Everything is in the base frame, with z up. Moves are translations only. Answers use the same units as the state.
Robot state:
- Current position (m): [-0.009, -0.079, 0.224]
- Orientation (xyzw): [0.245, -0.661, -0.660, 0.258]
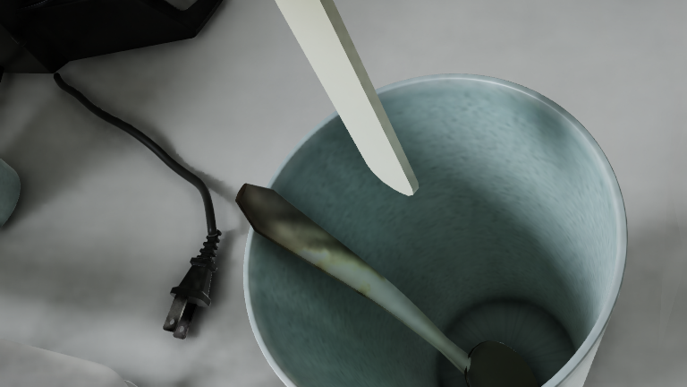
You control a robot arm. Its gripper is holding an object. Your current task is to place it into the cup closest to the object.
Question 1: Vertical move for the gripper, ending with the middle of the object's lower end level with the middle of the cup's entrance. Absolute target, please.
[-0.009, -0.079, 0.222]
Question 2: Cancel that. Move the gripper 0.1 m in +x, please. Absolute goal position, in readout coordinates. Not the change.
[0.091, -0.079, 0.224]
